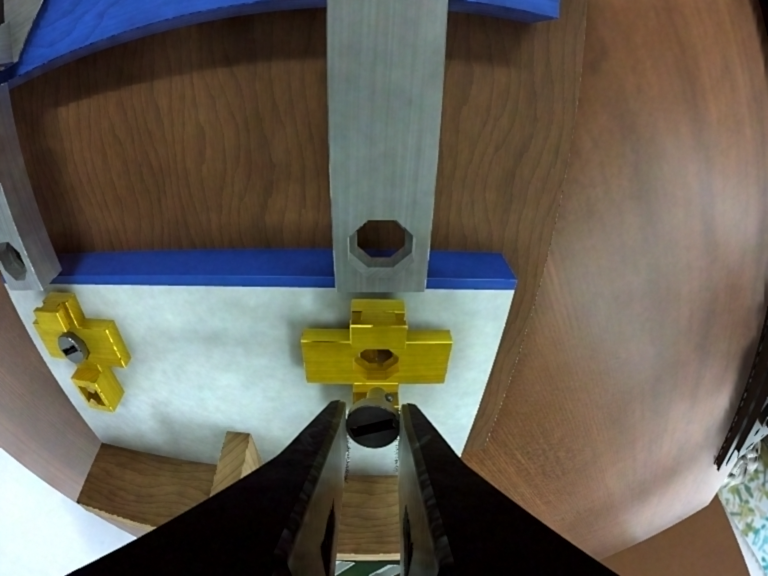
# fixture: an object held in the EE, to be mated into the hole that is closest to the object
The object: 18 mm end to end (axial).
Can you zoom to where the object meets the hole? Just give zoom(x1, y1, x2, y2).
zoom(290, 310, 460, 480)
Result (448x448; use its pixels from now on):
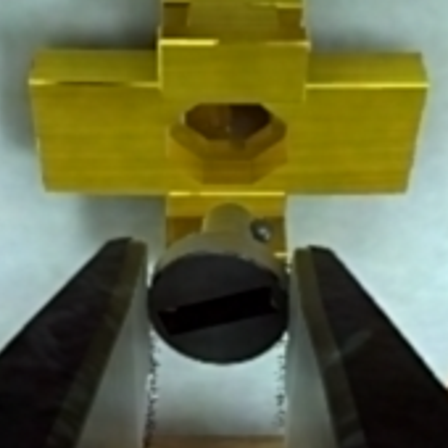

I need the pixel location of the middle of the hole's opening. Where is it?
[228, 144]

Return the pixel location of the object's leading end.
[230, 219]

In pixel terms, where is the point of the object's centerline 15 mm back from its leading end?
[220, 292]

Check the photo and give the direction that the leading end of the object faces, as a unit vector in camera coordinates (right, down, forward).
[0.05, -0.25, 0.97]

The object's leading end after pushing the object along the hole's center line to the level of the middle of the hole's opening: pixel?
[228, 143]

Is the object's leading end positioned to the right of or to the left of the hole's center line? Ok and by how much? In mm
0 mm

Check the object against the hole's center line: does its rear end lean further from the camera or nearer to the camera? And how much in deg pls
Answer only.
nearer, 19 degrees

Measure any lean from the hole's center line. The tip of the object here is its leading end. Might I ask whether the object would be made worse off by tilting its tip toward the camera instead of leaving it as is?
No

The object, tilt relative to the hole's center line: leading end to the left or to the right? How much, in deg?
right, 5 degrees

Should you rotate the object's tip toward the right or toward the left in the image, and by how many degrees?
Toward the left, 5°
